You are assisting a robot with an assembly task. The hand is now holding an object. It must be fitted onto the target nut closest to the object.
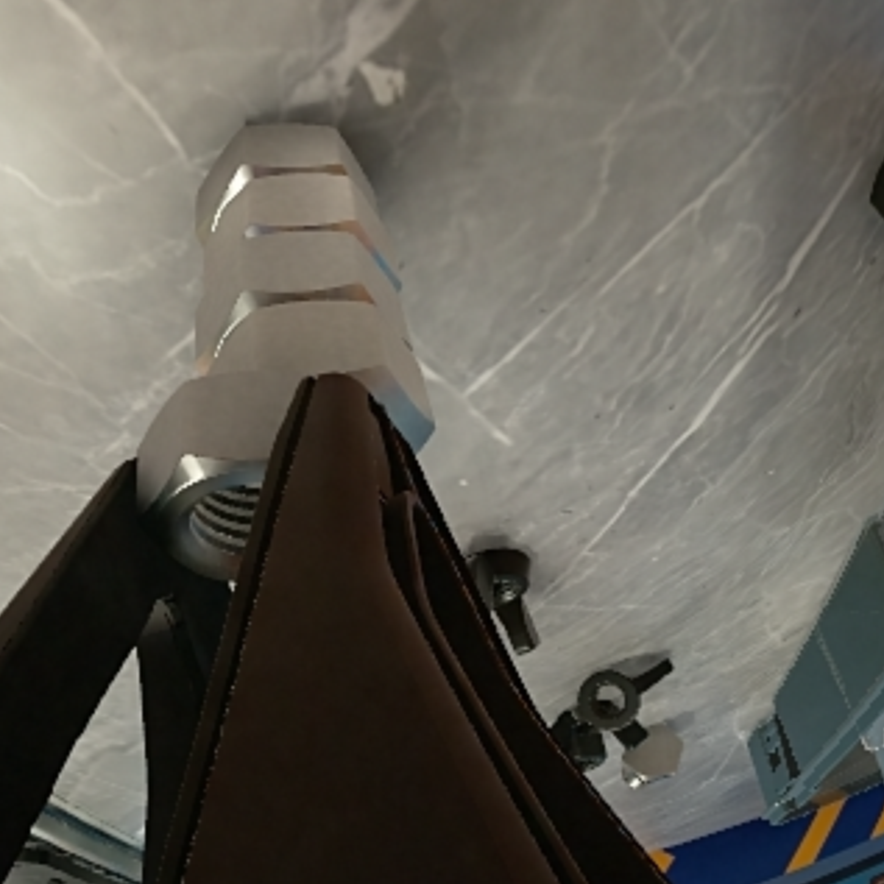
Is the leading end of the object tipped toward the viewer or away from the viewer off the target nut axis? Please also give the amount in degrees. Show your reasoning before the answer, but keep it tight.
Leading end at (258, 438)
10 mm back along its center line: (262, 516)
If it were straight, that would be at (263, 515)
The difference has a component of 0.5 px away from the viewer
At about 5.5 px/mm, that's 0.5 / 5.5 = 0.1 mm
Its rear end leans asin(0.1 / 10) = 1° that way, so its leading end points toward the viewer
=> toward, 1°

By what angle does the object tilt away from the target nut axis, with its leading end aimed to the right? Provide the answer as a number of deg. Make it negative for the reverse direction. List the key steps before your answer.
Leading end at (258, 438)
10 mm back along its center line: (262, 516)
If it were straight, that would be at (263, 515)
The difference has a component of 0.6 px to the left
At about 10.01 px/mm, that's 0.6 / 10.01 = 0.1 mm
Its rear end leans asin(0.1 / 10) = 1° that way, so its leading end points to the right
=> 1

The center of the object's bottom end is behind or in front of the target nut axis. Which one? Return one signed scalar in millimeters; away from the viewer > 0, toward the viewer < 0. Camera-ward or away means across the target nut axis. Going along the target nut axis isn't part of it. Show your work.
Leading end at (258, 438), target nut at (320, 447)
Gap along the axis ≈ 1.3 mm
Pushed straight on, it lands at (257, 429)
Its miss has a component of 22.9 px toward the viewer
Scale that way ≈ 5.63 px/mm
Offset = 22.9 / 5.63 = 4.1 mm
=> -4.1

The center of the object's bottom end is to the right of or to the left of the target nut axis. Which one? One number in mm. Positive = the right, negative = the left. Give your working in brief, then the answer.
Leading end at (258, 438), target nut at (320, 447)
Gap along the axis ≈ 1.3 mm
Pushed straight on, it lands at (257, 429)
Its miss has a component of 60.3 px to the left
Scale that way ≈ 9.12 px/mm
Offset = 60.3 / 9.12 = 6.6 mm
=> -6.6
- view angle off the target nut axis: 52°
